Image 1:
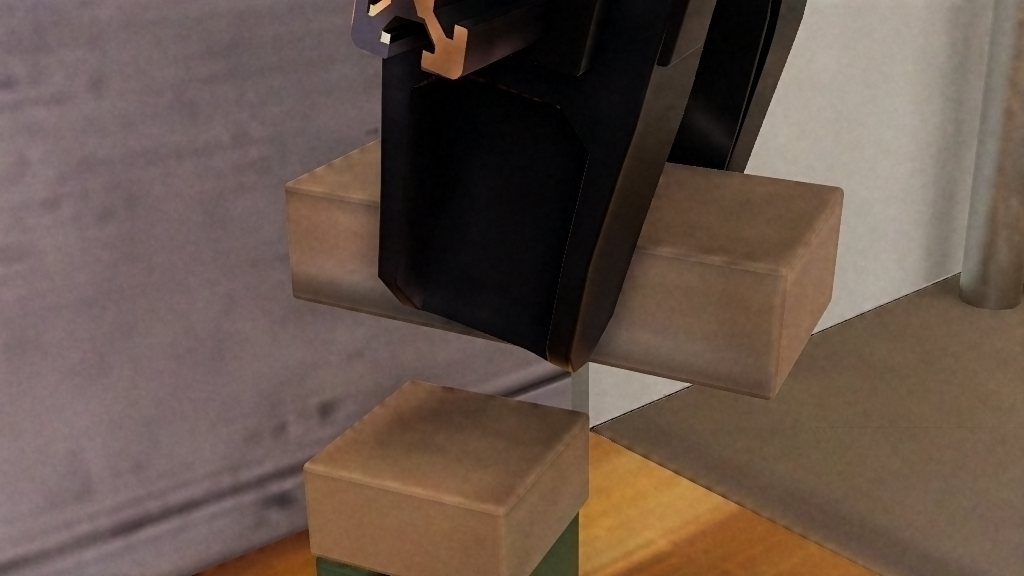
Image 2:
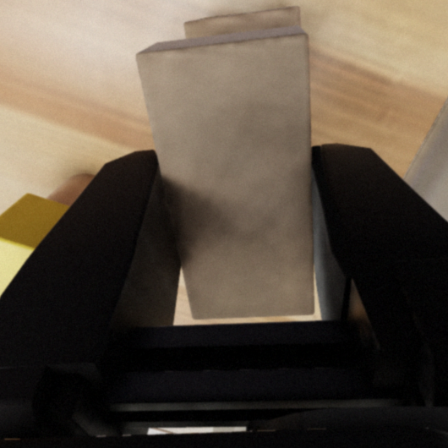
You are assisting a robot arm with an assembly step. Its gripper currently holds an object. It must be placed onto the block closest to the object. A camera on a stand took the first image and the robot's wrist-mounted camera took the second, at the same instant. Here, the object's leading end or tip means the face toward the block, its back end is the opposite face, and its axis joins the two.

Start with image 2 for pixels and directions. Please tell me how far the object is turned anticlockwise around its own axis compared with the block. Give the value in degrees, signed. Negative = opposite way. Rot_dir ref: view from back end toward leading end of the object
-1

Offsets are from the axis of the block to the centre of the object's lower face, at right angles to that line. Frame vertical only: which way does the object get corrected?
Toward the top

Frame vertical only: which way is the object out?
Toward the bottom

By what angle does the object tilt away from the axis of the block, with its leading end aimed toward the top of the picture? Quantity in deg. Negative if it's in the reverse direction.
3

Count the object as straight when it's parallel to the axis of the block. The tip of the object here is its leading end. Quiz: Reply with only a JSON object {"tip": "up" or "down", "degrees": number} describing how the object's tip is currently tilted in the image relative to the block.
{"tip": "up", "degrees": 3}

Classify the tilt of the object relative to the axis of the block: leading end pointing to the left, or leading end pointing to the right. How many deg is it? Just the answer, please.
1 degree right
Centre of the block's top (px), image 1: x=451, y=436
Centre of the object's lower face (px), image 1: x=561, y=301
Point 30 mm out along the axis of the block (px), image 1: x=442, y=227
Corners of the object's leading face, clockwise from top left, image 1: x=290, y=300, x=408, y=226, x=832, y=302, x=772, y=404
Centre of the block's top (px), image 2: x=247, y=76
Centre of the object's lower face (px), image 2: x=241, y=174
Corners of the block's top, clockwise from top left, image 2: x=181, y=21, x=301, y=4, x=307, y=126, x=200, y=137
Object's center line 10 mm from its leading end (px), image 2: x=239, y=194
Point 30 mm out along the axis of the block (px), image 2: x=247, y=99
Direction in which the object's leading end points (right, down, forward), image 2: [0.07, -0.48, 0.88]
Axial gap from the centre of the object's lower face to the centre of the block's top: 23.6 mm
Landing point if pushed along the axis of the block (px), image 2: x=242, y=142
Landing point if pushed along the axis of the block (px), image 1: x=562, y=472
